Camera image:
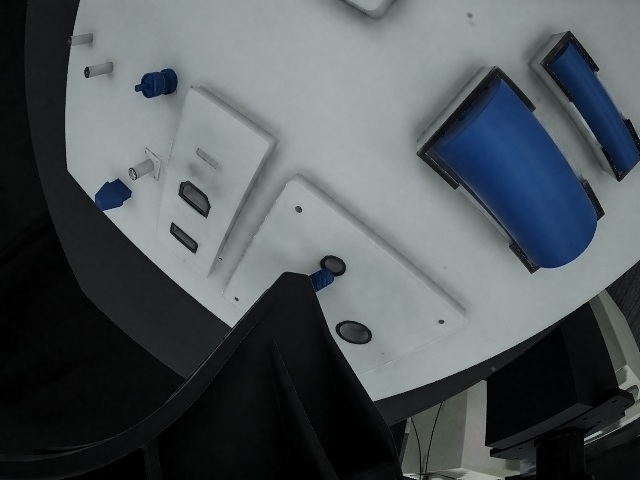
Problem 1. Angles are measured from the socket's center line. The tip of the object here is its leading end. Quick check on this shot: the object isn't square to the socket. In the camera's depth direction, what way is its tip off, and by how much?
Away from the camera, 9°
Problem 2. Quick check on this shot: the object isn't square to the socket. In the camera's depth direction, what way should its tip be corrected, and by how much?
Toward the camera, 9°
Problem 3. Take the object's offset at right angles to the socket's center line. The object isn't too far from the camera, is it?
Yes, it is.
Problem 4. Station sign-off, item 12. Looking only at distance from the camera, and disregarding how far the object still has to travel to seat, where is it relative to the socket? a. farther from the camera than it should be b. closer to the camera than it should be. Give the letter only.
a
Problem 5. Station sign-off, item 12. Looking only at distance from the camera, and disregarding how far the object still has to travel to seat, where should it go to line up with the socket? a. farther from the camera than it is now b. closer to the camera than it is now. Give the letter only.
b
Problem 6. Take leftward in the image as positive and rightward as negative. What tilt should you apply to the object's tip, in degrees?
23°
